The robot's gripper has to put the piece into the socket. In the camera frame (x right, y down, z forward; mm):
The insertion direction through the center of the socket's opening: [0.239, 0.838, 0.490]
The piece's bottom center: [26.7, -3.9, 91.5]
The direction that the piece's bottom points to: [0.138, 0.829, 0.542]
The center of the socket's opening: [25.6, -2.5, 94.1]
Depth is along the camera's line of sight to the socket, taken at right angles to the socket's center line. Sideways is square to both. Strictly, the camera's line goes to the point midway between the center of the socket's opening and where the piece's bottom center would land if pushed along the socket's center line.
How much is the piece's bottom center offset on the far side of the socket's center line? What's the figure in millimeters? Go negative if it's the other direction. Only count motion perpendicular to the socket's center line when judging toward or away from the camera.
-1
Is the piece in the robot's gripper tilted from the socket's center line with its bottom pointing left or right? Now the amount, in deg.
6° left
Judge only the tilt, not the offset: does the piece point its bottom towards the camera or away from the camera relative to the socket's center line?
away
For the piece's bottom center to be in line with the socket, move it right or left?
left
